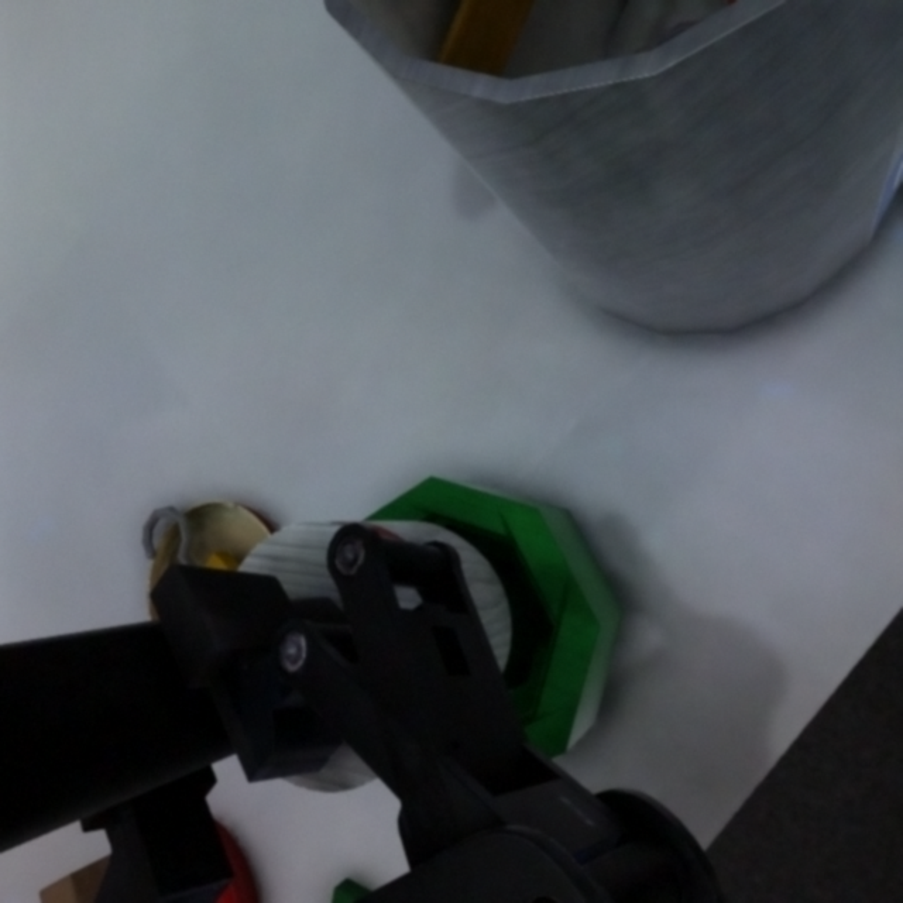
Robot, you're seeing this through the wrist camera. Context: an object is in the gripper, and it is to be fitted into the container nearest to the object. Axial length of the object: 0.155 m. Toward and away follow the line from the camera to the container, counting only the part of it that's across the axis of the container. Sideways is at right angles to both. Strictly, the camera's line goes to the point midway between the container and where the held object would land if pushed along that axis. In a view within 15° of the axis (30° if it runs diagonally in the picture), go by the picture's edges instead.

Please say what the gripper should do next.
Move the object 4 mm toward the bottom of the picture and 3 mm toward the viewer. Then push it straight in.

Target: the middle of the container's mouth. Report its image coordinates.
[444, 631]

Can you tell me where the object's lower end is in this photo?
[424, 622]

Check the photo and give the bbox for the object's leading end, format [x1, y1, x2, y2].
[345, 526, 513, 721]

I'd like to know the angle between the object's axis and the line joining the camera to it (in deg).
30

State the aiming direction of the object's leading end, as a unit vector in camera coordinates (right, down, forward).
[0.44, 0.09, 0.89]

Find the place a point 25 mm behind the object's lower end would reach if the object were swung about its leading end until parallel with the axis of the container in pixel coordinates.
[371, 637]

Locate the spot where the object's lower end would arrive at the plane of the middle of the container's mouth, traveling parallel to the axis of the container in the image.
[430, 620]

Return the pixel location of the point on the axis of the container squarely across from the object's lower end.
[437, 633]

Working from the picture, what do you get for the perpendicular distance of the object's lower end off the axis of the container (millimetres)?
5
